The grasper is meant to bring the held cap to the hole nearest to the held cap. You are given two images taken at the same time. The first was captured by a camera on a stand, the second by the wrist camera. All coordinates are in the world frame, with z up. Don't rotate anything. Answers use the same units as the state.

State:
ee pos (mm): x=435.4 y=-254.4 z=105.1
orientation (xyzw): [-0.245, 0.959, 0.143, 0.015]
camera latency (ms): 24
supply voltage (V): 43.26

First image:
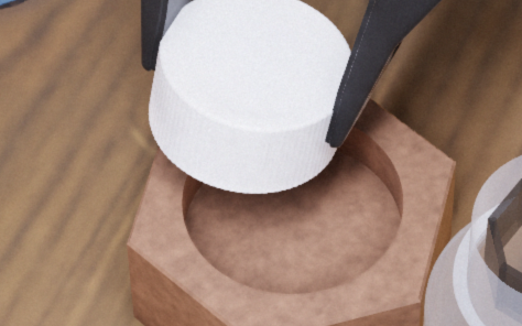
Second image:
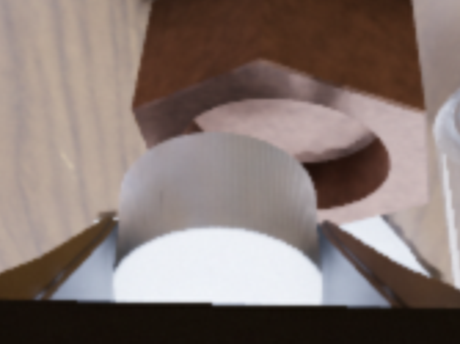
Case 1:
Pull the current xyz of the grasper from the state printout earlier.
x=435.4 y=-254.4 z=105.1
